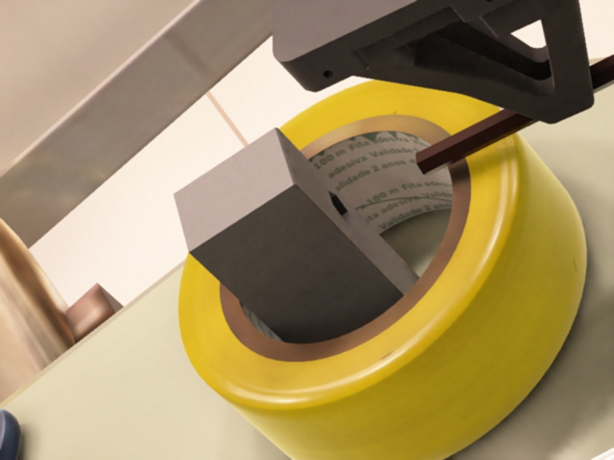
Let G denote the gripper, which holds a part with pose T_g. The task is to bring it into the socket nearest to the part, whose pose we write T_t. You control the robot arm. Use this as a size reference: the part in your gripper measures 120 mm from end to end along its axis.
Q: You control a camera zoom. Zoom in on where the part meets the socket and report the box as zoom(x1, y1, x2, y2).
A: zoom(270, 20, 560, 310)
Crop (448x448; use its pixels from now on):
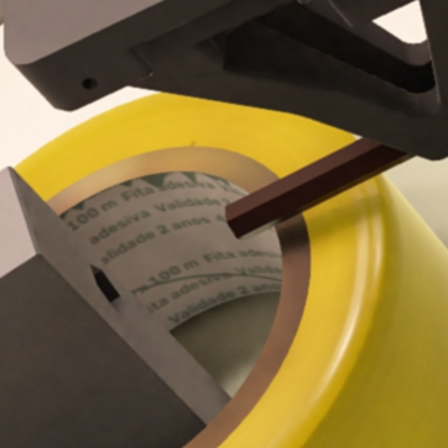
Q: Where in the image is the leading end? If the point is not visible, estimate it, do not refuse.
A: [235, 223]
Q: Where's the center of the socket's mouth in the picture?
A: [108, 290]
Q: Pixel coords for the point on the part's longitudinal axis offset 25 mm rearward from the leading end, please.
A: [347, 167]
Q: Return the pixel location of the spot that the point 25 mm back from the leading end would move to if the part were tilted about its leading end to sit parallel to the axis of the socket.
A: [348, 151]
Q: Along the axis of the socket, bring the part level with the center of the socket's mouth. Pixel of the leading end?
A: [117, 298]
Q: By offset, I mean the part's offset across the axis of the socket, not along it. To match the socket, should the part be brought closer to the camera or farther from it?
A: Closer
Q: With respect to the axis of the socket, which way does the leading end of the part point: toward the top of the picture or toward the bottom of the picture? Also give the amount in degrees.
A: Up, 6 degrees
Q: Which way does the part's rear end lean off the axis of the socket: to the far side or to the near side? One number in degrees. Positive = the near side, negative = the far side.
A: 13
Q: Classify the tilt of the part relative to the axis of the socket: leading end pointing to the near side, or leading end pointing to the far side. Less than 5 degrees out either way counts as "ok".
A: Far side
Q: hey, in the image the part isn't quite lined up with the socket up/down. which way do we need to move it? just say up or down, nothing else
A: up
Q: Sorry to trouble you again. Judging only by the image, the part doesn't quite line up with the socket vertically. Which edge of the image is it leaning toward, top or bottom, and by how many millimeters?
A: Bottom, 2 mm
